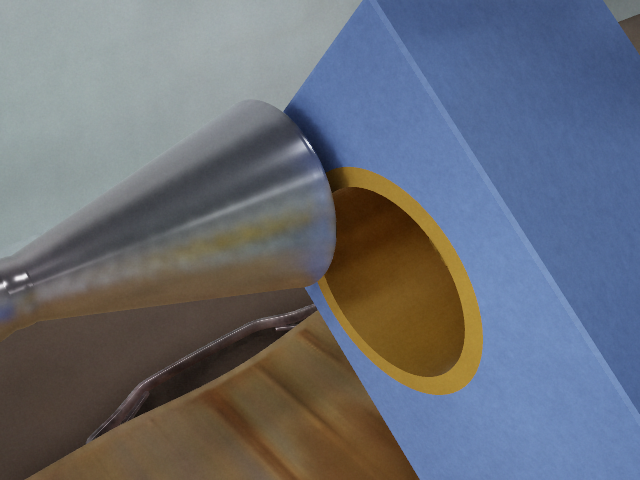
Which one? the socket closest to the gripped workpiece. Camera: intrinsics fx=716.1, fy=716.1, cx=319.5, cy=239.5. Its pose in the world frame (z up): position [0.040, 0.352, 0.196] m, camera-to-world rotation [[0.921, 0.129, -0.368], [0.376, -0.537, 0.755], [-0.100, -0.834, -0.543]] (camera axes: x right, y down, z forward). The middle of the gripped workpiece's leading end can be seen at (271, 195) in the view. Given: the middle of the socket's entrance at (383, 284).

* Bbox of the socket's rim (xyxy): [316, 187, 464, 376]
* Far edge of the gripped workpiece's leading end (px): (231, 224)
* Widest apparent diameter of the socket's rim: 212 px
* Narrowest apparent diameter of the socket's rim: 114 px
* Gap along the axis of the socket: 7.5 mm
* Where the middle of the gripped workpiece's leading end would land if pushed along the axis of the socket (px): (295, 184)
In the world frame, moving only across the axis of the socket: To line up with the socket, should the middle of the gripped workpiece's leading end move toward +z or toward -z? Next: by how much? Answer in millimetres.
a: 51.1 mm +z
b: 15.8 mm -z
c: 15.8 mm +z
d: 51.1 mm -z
b
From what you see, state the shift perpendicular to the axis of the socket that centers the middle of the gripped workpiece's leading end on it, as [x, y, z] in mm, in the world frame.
[26.9, -14.3, -15.8]
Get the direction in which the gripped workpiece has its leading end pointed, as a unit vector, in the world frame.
[0.44, 0.89, -0.11]
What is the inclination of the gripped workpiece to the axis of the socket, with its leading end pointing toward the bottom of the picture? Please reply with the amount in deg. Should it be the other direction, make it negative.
4
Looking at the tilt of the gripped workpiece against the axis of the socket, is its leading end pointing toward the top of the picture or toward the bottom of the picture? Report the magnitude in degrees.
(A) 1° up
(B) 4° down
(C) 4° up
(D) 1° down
B
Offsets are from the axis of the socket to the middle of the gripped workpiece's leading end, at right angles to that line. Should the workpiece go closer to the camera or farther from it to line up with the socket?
Closer
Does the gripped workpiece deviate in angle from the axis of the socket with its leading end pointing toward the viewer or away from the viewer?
Away
